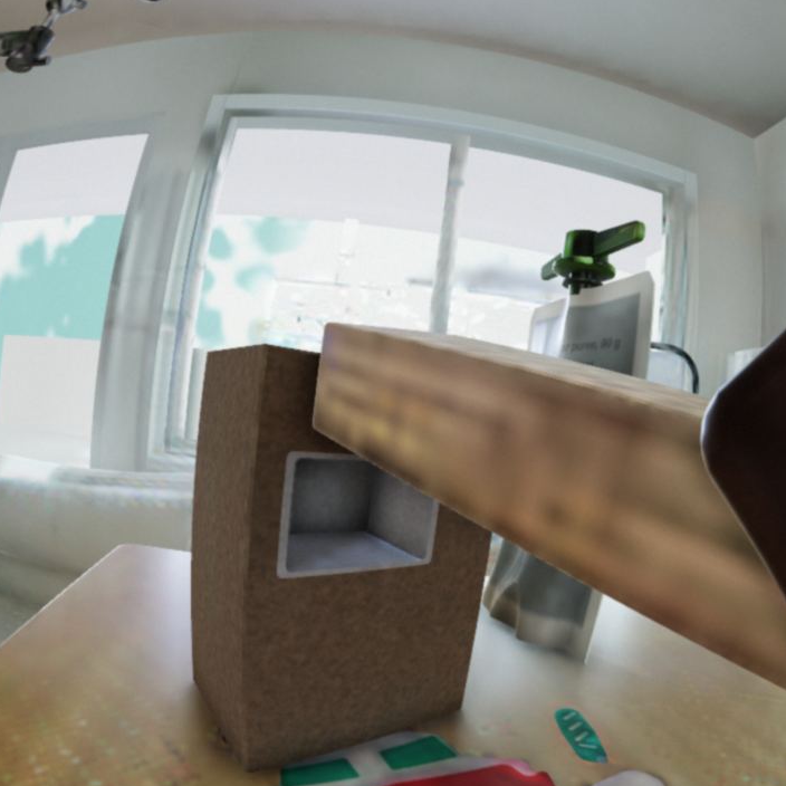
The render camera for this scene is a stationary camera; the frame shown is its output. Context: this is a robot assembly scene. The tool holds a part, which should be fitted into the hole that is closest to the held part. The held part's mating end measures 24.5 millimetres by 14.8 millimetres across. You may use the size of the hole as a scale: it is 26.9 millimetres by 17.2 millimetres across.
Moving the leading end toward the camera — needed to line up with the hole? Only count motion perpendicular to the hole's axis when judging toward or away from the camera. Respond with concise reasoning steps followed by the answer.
Leading end at (388, 377), hole at (367, 514)
Gap along the axis ≈ 3.3 mm
Pushed straight in, it lands at (376, 376)
Its miss has a component of 24.7 px toward the camera
Scale that way ≈ 5.39 px/mm
Offset = 24.7 / 5.39 = 4.6 mm
=> no
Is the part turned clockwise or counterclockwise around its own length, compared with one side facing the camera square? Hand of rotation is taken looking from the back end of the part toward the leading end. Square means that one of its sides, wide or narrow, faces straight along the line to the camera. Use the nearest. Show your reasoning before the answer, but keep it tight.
Across its leading end, its midline runs from (382, 425) to (396, 327)
Square to the camera, that would run from (372, 424) to (405, 330)
So it's rolled about 14° counterclockwise
=> counterclockwise
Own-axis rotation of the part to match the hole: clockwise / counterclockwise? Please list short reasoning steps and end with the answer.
Across its leading end, its midline runs from (382, 425) to (396, 327)
Matched to the hole, that would run from (377, 425) to (400, 328)
So it's rolled about 6° counterclockwise
=> clockwise
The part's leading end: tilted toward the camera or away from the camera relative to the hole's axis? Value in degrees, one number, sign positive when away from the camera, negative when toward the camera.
-4
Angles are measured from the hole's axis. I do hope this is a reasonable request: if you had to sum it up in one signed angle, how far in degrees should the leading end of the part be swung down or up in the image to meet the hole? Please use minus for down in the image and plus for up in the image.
-9°
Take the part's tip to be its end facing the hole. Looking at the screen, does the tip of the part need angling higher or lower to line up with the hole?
Lower
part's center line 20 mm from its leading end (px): (487, 411)
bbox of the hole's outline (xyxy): [285, 457, 438, 572]
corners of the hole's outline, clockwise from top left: (294, 457), (438, 463), (425, 559), (285, 572)
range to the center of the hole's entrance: 7.9 cm
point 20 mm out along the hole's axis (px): (452, 552)
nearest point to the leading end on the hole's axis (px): (379, 520)
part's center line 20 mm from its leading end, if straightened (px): (487, 382)
